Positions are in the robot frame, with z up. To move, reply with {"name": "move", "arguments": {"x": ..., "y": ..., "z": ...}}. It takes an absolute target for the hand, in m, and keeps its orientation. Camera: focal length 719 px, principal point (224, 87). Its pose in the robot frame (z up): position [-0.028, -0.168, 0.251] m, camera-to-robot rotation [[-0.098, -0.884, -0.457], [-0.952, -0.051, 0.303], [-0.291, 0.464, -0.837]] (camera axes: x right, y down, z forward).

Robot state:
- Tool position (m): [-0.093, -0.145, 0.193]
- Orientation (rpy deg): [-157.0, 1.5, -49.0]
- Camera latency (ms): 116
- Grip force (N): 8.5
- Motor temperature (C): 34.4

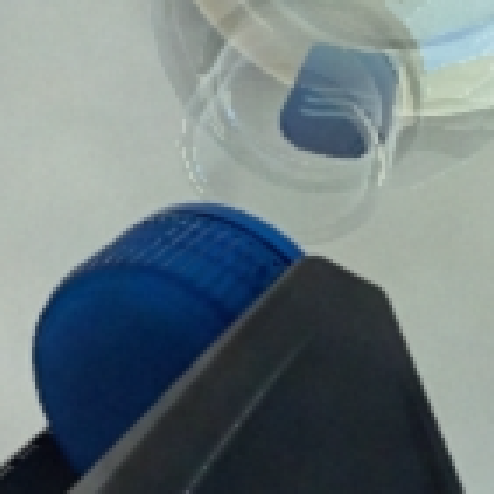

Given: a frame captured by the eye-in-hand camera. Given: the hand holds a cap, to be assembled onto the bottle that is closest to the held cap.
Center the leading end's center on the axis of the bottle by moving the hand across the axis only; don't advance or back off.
{"name": "move", "arguments": {"x": -0.079, "y": -0.149, "z": 0.193}}
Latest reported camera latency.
116 ms
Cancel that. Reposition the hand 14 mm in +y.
{"name": "move", "arguments": {"x": -0.093, "y": -0.131, "z": 0.193}}
